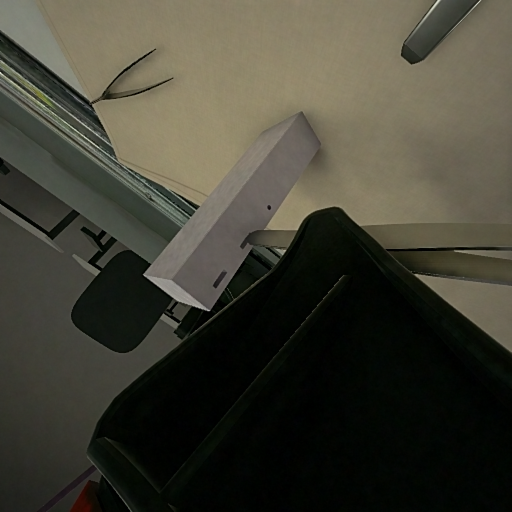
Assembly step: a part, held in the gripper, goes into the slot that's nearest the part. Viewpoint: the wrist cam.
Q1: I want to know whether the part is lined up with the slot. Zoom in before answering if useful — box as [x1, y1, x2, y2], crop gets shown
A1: [210, 190, 310, 290]
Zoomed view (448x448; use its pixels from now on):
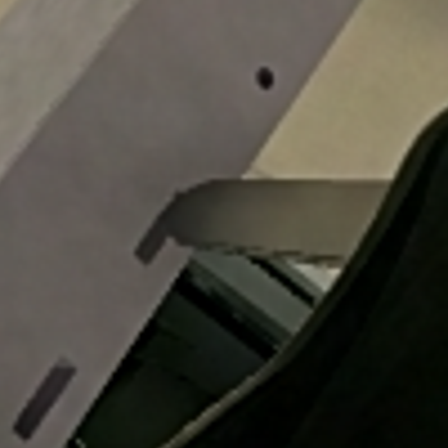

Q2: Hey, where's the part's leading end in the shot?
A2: (172, 210)

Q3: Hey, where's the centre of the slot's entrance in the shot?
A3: (162, 227)

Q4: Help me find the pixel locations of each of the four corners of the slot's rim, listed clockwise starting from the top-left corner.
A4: (177, 187), (192, 203), (147, 269), (131, 252)

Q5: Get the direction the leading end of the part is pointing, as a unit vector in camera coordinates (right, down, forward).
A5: [-0.60, -0.10, 0.79]

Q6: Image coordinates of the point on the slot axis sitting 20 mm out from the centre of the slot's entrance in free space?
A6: (283, 220)

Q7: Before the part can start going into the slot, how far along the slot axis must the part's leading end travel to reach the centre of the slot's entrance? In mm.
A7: 5.7 mm

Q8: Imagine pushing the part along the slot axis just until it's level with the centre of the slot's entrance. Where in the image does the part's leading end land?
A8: (140, 212)

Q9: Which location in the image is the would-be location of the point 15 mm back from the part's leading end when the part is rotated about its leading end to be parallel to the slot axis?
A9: (266, 203)

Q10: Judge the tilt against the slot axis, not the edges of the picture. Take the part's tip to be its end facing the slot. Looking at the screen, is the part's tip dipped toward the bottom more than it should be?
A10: No

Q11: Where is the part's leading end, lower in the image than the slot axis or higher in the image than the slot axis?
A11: Higher

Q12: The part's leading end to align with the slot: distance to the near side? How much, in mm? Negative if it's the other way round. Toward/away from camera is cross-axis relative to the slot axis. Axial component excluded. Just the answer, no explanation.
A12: -2.8

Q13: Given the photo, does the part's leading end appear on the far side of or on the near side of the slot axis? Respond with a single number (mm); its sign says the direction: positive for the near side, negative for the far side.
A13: +2.8

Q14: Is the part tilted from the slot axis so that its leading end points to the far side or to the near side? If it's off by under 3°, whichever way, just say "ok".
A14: ok

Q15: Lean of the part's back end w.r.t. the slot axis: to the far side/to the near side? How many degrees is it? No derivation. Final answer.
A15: 2° to the near side
